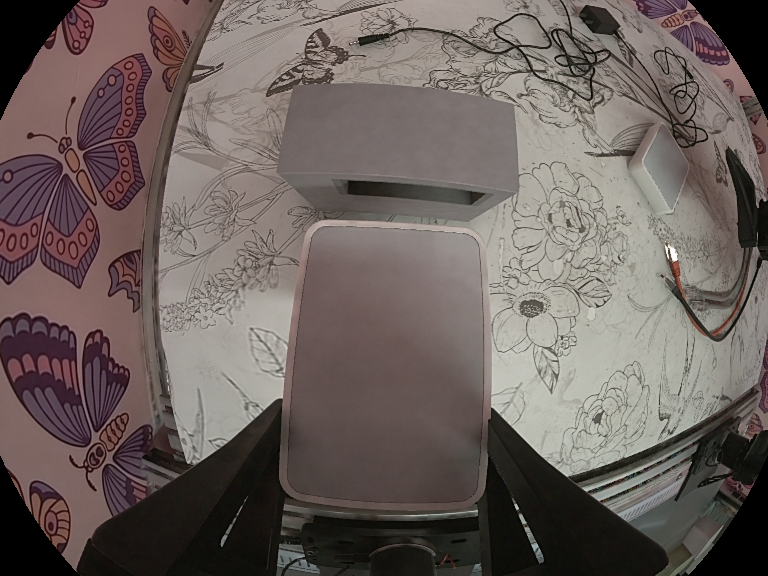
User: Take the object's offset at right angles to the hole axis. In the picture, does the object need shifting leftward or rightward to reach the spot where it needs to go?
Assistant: It needs shifting rightward.

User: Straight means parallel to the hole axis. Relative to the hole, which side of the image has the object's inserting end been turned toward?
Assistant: Left

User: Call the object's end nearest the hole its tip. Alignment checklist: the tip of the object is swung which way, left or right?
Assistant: left

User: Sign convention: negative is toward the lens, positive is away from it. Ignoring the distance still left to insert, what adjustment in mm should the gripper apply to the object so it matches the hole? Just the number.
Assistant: 31

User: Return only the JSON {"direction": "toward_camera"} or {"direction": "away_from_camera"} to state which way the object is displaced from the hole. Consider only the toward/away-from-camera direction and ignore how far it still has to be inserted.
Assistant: {"direction": "toward_camera"}

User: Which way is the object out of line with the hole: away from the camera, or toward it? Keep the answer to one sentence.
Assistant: It is out of line toward the camera.

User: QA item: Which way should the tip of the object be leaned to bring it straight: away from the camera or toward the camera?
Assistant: The tip should be leaned 22° toward the camera.

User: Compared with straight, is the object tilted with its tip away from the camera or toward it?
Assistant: It's tilted with its tip away from the camera.
